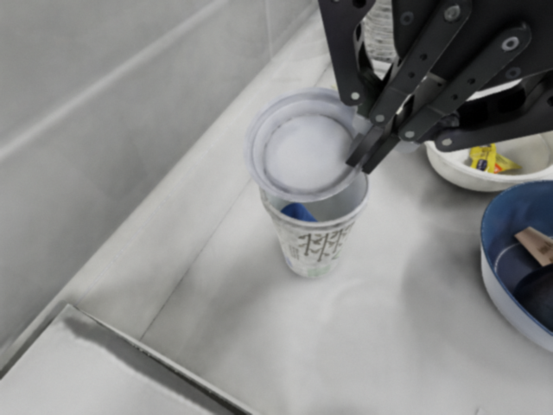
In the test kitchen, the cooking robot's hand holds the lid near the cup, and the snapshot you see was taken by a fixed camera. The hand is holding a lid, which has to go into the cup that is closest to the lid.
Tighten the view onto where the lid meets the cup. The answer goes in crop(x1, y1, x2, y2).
crop(220, 90, 410, 280)
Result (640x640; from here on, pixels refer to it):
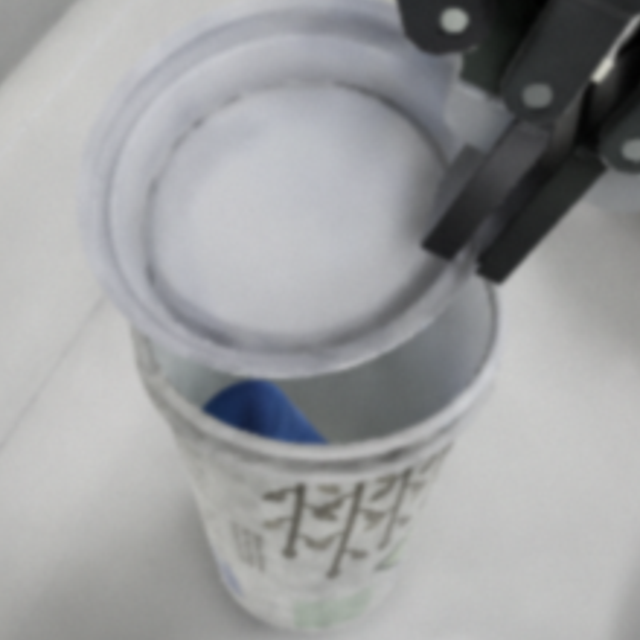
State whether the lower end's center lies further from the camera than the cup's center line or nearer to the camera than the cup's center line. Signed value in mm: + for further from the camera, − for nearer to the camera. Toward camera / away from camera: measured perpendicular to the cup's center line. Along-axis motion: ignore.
+8.2
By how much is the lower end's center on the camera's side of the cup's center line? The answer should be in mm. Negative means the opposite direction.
-8.2
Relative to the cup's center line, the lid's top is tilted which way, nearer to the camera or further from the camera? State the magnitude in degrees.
Nearer, 19.6°
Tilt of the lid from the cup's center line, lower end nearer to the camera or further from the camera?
Further
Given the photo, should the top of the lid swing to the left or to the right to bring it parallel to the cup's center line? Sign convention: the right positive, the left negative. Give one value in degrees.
+6.3
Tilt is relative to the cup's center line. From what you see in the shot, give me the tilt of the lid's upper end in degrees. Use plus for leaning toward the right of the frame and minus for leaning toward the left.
-6.3°
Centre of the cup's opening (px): [315, 298]
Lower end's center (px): [293, 216]
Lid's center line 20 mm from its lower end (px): [283, 171]
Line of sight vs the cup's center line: 42.9°
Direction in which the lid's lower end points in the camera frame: [0.20, 0.31, 0.93]
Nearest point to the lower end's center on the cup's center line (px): [317, 241]
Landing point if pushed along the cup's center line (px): [293, 273]
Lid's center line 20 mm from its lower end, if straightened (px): [294, 146]
